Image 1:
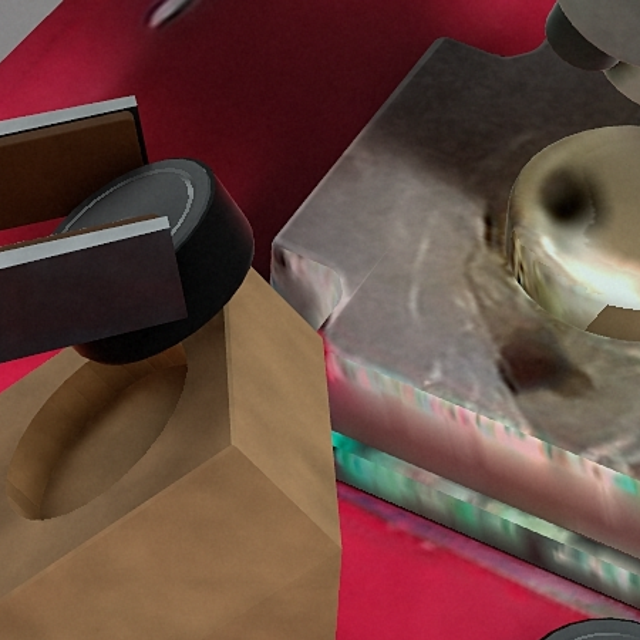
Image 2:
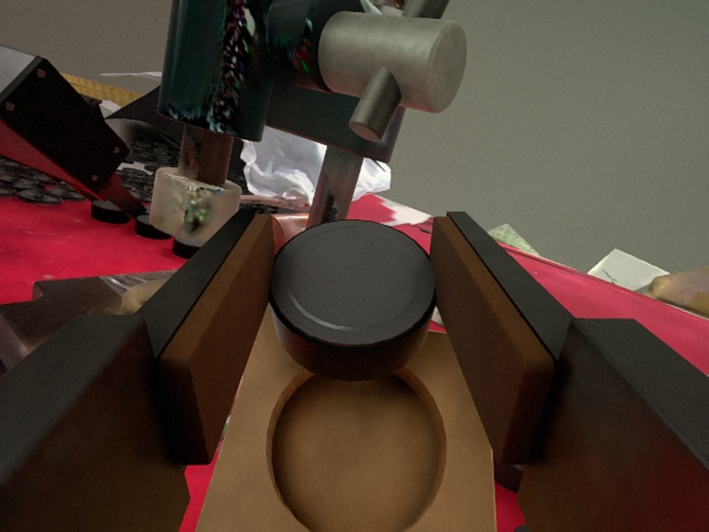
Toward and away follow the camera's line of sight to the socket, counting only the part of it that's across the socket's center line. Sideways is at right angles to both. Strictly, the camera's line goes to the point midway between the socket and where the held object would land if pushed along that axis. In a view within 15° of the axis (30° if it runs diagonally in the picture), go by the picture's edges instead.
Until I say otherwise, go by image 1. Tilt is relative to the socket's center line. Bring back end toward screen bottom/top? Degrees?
Toward screen bottom, 8°
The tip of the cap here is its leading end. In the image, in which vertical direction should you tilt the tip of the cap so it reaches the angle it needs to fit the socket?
Up
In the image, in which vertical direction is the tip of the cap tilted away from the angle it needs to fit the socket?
Down
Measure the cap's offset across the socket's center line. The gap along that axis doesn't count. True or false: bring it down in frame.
True
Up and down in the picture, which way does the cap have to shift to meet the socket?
Down
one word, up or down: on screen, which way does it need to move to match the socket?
down
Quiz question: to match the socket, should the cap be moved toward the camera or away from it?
Away from it
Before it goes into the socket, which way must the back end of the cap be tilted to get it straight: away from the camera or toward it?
The back end must be tilted 2° away from the camera.
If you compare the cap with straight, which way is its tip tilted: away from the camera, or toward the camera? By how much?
Away from the camera, 2 degrees
